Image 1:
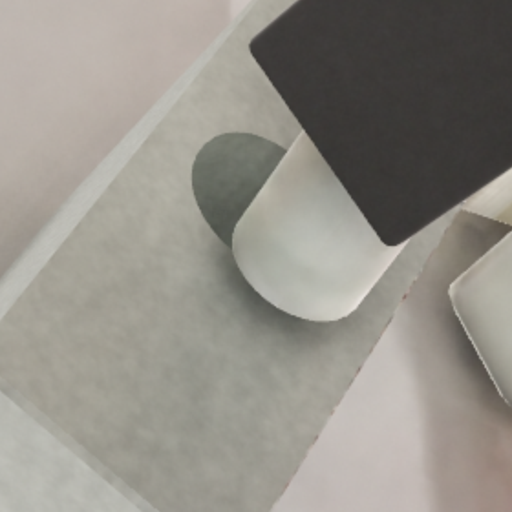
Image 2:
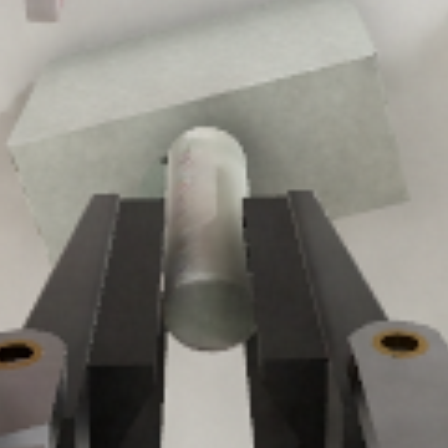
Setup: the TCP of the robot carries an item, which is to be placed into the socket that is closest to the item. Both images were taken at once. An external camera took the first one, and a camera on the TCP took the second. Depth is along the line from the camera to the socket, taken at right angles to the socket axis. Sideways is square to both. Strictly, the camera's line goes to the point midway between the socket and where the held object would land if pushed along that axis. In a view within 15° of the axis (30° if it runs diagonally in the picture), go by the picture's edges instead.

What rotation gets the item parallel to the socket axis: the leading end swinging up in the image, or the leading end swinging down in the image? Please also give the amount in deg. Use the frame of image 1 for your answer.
8 degrees up
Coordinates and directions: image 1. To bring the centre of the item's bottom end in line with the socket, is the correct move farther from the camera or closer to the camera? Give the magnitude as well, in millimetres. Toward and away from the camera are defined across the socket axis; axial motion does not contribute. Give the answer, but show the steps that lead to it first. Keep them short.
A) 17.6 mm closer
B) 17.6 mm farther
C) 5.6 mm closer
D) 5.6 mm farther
Image 1: leading end at (291, 272), socket at (262, 200)
Image 2: leading end at (206, 157), socket at (183, 193)
Let g be the gap along the axis, d the offset away from image 1's camera, and s the offset downward in image 1
s ≈ 7.4 mm
In image 1 it looks -3.1 mm out along the axis: 0.74 g + 0.67 d - 0.01 s = -3.1
In image 2 it looks 3.9 mm across the axis (right is positive): -0.98 d - 0.21 s = 3.9
Solving: g = 0.9 mm, d = -5.6 mm
Final answer: D
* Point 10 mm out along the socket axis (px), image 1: (314, 150)
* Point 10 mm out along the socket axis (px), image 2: (182, 216)
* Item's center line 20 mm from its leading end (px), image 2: (205, 216)
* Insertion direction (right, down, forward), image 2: [-0.04, -0.33, 0.94]
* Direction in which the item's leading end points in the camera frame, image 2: [-0.04, -0.45, 0.89]
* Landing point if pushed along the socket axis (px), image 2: (206, 155)
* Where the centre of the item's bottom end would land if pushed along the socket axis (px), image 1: (286, 277)
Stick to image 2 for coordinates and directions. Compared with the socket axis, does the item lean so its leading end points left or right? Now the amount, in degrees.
1 degree left
